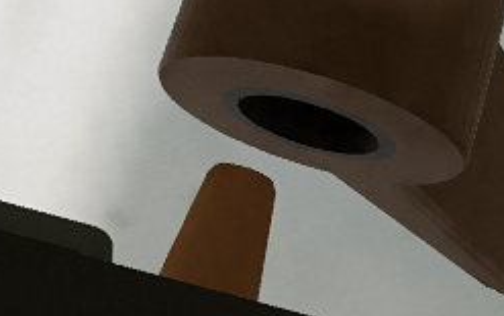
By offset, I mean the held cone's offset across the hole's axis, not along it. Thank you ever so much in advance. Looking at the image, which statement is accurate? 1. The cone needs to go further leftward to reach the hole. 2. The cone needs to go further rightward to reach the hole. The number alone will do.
2
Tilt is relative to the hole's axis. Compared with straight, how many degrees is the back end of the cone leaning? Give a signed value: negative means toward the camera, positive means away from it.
-1.8°
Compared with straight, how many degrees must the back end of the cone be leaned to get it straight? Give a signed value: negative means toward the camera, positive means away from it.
+1.8°
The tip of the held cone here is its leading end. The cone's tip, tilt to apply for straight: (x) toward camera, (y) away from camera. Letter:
x
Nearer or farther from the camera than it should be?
nearer
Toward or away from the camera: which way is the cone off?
Toward the camera
